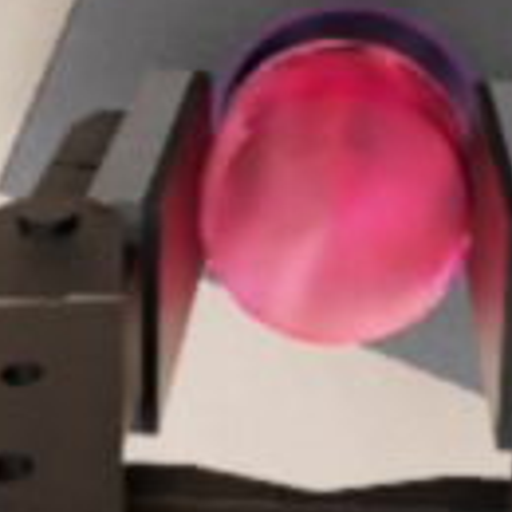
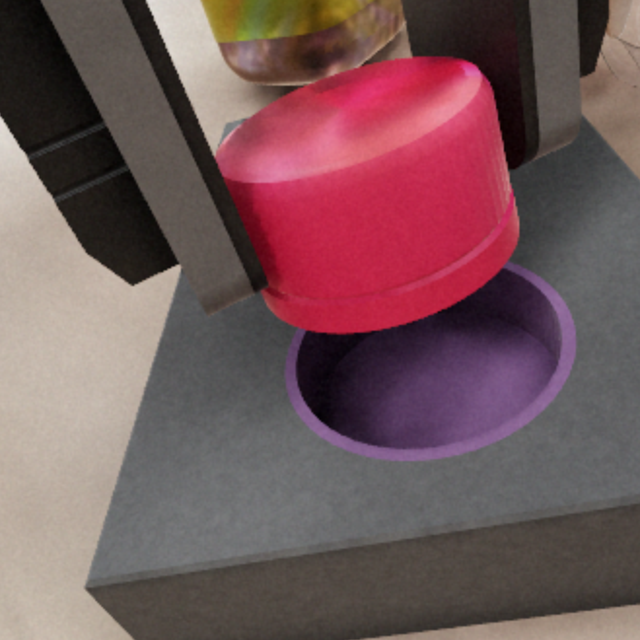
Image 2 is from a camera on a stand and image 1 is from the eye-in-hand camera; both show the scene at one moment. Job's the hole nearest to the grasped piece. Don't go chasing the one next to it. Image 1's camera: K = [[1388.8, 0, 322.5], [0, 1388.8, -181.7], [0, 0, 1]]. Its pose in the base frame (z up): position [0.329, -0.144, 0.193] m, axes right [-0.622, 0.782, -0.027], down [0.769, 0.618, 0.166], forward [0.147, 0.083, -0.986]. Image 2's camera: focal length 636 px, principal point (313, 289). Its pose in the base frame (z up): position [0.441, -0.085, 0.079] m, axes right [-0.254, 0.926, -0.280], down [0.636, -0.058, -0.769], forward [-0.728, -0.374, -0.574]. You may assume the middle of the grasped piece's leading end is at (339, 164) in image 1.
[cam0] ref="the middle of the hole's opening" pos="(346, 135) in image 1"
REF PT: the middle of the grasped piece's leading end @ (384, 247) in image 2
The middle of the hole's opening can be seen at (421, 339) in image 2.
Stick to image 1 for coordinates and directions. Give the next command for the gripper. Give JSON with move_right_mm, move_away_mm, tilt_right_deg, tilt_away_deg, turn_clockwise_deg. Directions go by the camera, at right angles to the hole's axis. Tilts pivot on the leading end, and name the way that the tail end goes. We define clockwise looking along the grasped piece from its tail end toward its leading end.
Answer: {"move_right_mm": 0.8, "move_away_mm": 2.0, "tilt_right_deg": 1, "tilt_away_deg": 3, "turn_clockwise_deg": 0}
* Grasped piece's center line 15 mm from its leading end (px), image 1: (335, 214)
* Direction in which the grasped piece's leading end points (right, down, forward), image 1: [0.04, -0.11, 0.99]
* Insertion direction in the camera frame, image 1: [0.03, -0.17, 0.99]
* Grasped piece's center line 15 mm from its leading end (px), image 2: (347, 126)
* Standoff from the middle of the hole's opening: 13.7 mm
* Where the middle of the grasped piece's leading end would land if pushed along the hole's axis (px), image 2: (407, 334)
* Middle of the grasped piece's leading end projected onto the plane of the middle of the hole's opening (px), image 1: (340, 120)
